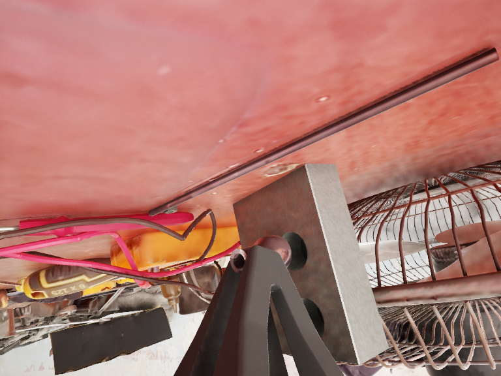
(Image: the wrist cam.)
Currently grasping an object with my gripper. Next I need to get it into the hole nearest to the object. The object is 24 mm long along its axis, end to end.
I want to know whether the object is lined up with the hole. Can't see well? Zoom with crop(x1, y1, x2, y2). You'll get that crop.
crop(200, 190, 350, 340)
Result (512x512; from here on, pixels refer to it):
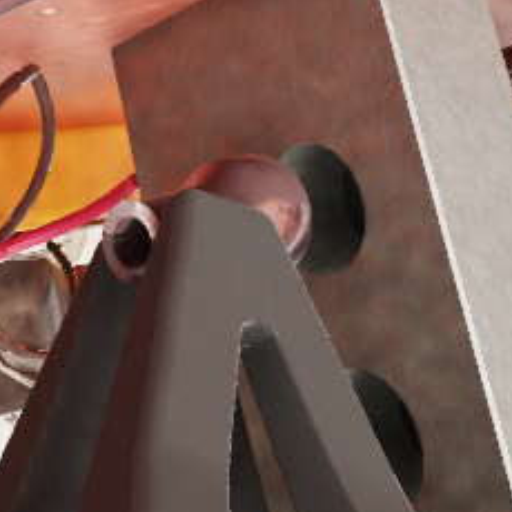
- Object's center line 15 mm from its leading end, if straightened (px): (175, 232)
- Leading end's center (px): (268, 213)

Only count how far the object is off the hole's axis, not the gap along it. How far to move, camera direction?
1.8 mm away from the camera.

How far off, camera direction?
1.8 mm too close to the camera.
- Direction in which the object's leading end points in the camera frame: [0.69, 0.01, 0.72]
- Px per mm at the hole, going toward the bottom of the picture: 7.5
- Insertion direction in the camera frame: [0.81, -0.04, 0.58]

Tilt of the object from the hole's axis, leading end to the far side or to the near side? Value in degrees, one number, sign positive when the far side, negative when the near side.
11.0

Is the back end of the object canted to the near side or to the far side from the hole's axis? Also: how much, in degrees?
11.0 degrees to the near side
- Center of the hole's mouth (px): (314, 209)
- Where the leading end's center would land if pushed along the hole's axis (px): (322, 203)
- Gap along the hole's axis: 9.5 mm
